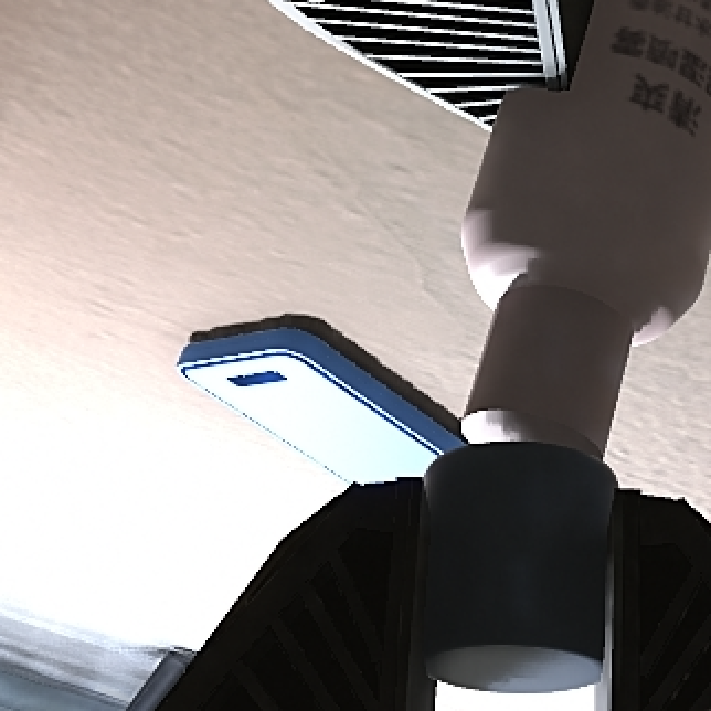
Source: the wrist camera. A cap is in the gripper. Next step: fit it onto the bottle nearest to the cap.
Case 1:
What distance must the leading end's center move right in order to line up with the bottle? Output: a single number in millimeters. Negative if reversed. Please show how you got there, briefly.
Leading end at (521, 474), bottle at (531, 444)
Gap along the axis ≈ 2.8 mm
Pushed straight on, it lands at (530, 441)
Its miss has a component of 1.9 px left
Scale that way ≈ 12.79 px/mm
Offset = 1.9 / 12.79 = 0.1 mm
So: 0.1

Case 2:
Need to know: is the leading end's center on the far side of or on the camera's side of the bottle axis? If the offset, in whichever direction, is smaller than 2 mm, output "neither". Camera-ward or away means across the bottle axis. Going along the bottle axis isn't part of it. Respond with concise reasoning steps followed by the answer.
Leading end at (521, 474), bottle at (531, 444)
Gap along the axis ≈ 2.8 mm
Pushed straight on, it lands at (530, 441)
Its miss has a component of 2.7 px towards the camera
Scale that way ≈ 4.91 px/mm
Offset = 2.7 / 4.91 = 0.5 mm
So: neither
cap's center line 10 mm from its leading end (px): (515, 601)
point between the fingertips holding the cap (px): (518, 539)
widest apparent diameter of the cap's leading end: 196 px
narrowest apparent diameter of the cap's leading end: 73 px
